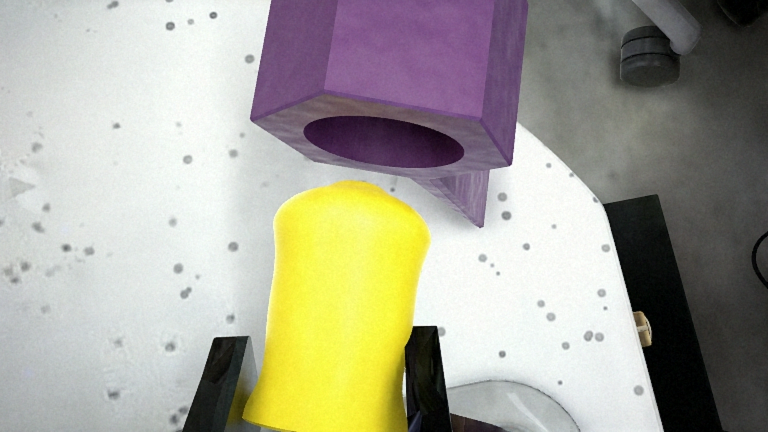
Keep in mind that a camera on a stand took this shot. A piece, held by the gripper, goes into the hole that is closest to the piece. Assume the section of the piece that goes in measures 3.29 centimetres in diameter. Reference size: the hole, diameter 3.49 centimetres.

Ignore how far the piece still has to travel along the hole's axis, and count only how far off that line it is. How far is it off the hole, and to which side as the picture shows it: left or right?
4 mm to the left
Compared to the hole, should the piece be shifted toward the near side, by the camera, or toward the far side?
Toward the far side, 1 mm.
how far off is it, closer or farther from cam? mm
closer, 1 mm
